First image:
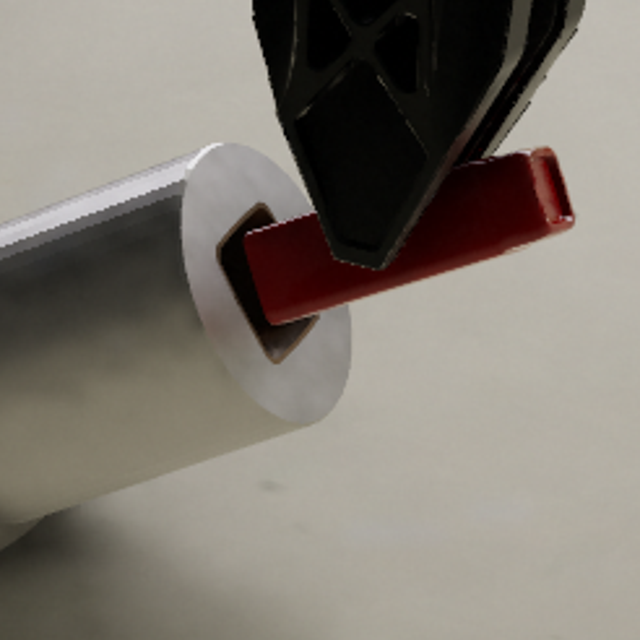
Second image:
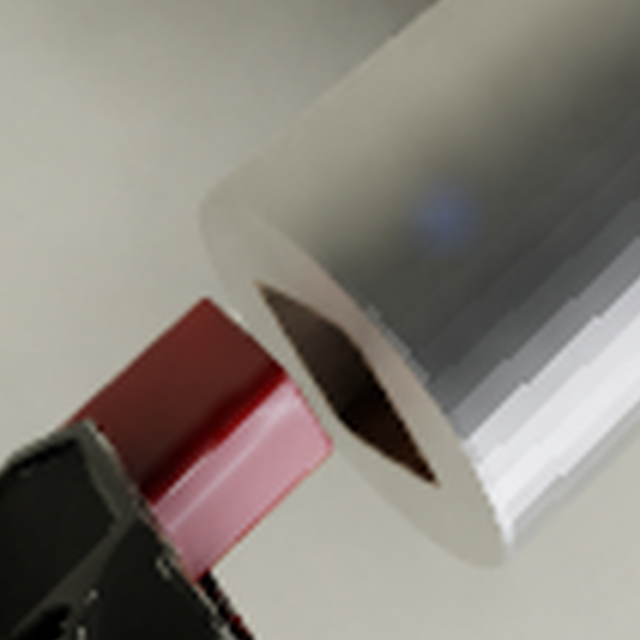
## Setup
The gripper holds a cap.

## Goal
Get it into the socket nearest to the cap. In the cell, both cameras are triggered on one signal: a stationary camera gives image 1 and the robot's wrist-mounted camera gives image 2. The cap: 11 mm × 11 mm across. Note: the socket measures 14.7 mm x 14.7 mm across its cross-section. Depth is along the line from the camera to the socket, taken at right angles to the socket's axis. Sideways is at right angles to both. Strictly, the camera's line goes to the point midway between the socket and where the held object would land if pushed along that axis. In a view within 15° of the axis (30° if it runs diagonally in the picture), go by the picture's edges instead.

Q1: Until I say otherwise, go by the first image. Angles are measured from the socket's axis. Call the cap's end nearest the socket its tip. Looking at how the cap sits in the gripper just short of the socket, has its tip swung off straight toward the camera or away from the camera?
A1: Its tip has swung 5° toward the camera.

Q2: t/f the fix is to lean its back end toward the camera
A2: true

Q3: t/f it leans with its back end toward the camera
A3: false

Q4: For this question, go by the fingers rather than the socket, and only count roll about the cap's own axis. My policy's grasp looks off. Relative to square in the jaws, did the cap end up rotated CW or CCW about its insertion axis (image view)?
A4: CW

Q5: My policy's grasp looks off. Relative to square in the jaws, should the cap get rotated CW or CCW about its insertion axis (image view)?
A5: CCW

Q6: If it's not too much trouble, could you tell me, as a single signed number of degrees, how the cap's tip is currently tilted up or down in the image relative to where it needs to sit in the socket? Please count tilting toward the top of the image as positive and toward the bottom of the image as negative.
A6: +2°

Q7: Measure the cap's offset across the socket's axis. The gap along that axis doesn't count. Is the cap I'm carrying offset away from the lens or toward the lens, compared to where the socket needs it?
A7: It's offset toward the lens.

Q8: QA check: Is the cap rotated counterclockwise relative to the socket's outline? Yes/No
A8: No

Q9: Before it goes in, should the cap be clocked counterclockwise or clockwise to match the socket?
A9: counterclockwise
